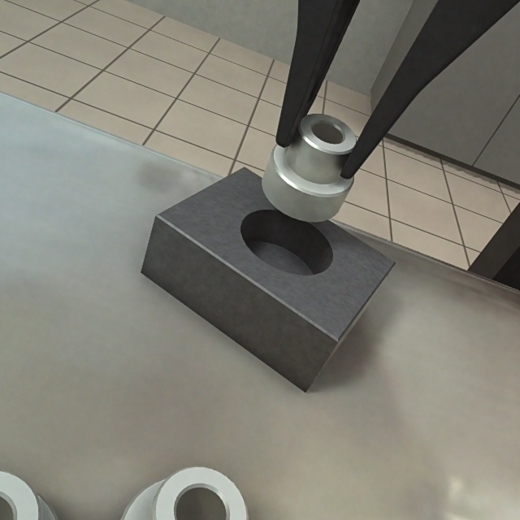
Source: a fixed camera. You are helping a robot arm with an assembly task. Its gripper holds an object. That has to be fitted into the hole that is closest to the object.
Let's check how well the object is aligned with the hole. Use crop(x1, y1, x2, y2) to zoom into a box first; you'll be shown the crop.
crop(130, 130, 400, 400)
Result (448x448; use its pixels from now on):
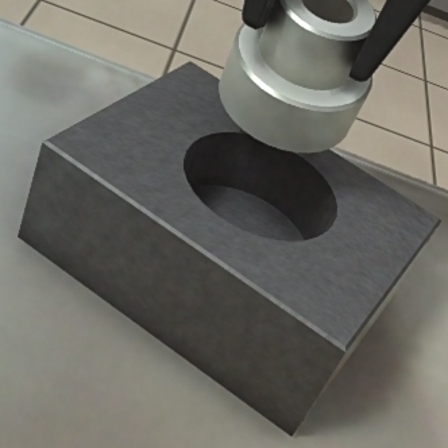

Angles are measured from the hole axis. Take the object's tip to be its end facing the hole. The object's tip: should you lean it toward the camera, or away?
toward

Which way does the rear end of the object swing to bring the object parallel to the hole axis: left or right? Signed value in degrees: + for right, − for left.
0.4

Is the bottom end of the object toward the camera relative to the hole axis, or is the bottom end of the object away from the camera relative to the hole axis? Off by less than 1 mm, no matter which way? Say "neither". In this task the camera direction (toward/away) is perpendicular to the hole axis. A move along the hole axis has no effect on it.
Away

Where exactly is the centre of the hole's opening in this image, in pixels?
[261, 183]

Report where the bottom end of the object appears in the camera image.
[285, 101]

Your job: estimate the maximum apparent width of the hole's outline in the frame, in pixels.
164

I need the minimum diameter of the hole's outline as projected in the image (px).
92

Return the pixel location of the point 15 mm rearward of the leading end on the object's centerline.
[309, 47]

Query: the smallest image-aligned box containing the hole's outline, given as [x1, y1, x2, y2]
[183, 132, 337, 241]

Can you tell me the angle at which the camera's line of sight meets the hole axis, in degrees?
55.6

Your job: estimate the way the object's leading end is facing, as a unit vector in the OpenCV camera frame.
[-0.26, 0.62, 0.74]

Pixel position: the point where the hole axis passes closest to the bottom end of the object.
[283, 136]

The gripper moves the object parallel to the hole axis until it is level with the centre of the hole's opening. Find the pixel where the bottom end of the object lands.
[264, 147]
